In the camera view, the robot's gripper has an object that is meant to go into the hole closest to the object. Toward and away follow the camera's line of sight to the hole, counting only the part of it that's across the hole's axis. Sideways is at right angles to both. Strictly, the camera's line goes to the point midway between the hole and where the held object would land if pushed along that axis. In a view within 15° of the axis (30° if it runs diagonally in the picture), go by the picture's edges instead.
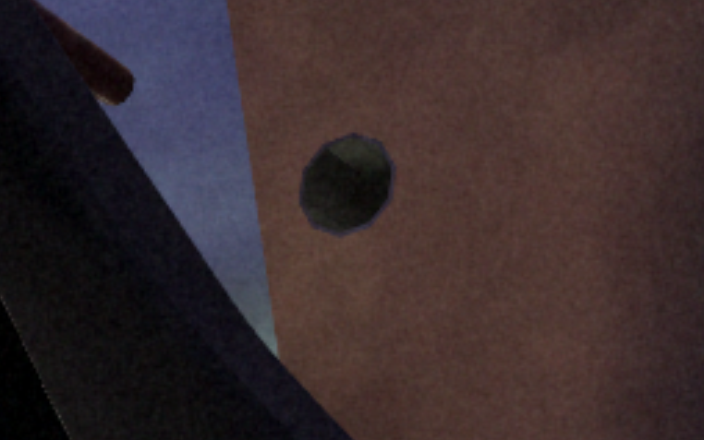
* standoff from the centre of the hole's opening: 26 mm
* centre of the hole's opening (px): (346, 184)
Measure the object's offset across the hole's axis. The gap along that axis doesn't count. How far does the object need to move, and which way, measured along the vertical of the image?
4 mm toward the top
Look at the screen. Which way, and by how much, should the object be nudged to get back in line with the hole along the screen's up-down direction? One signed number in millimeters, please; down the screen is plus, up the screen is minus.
-4 mm
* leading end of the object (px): (118, 87)
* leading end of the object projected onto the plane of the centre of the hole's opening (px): (316, 222)
